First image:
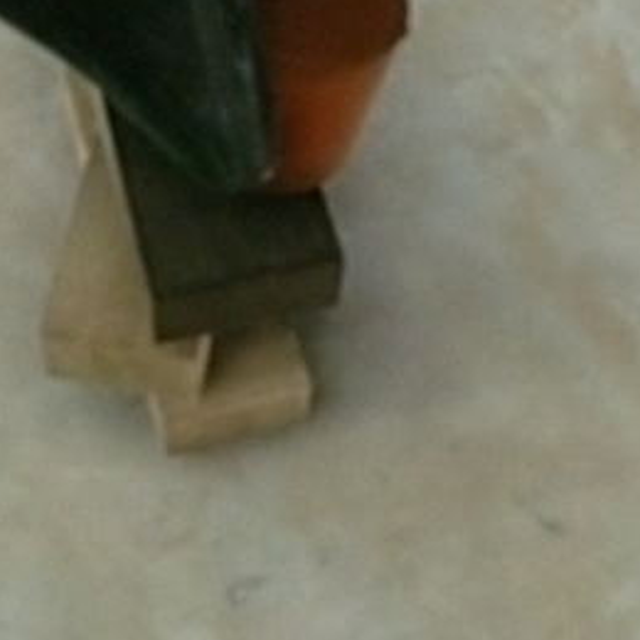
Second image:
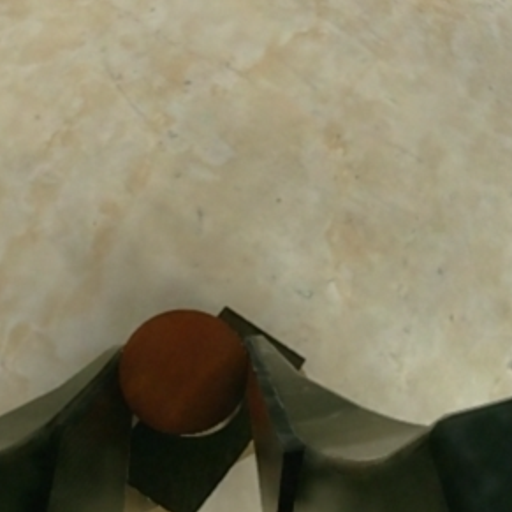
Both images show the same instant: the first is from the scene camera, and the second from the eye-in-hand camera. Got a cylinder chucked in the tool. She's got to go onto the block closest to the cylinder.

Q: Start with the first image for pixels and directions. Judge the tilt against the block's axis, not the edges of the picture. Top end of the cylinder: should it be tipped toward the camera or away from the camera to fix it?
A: toward

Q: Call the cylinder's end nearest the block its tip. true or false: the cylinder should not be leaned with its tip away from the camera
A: false

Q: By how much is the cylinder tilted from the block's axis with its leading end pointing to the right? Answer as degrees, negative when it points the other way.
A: -9

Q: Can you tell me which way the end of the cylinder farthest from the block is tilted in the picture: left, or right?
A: Right

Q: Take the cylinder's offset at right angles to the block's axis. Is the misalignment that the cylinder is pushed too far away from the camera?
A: No

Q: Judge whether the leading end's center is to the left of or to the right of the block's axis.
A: Right

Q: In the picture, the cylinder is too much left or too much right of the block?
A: Too much right
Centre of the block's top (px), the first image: (202, 119)
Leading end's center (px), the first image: (267, 116)
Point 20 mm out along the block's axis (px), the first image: (204, 36)
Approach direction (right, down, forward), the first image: [-0.19, 0.53, 0.82]
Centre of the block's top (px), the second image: (208, 415)
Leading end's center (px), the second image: (192, 384)
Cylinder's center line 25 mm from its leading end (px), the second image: (184, 373)
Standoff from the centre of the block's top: 4 mm
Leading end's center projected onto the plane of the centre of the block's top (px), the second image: (191, 384)
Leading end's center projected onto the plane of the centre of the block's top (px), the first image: (266, 132)
